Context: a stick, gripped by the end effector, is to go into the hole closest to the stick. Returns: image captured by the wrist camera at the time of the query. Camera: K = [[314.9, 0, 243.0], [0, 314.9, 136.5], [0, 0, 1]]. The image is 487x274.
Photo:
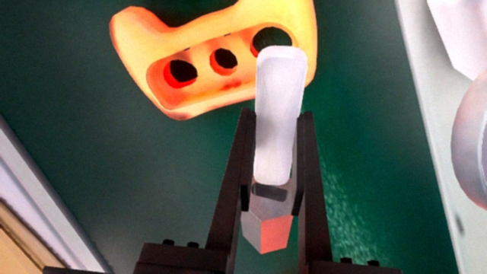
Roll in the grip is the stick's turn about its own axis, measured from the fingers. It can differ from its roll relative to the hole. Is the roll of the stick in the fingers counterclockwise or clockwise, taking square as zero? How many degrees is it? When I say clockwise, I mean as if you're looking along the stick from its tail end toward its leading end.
Counterclockwise, 1°
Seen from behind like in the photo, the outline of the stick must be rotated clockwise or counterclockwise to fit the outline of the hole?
clockwise
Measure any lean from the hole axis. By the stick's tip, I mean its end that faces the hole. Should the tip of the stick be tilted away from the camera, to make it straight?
Yes
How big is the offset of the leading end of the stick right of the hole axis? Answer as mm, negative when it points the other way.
0.5
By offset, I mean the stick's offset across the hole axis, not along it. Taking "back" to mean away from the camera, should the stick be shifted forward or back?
forward
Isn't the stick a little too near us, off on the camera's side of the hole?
No
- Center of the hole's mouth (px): (269, 192)
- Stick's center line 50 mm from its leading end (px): (276, 119)
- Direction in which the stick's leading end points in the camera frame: [0.01, 0.69, 0.73]
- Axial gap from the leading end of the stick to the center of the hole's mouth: 8.6 mm
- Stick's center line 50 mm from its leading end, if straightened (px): (273, 130)
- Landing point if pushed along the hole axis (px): (270, 188)
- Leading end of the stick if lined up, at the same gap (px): (269, 185)
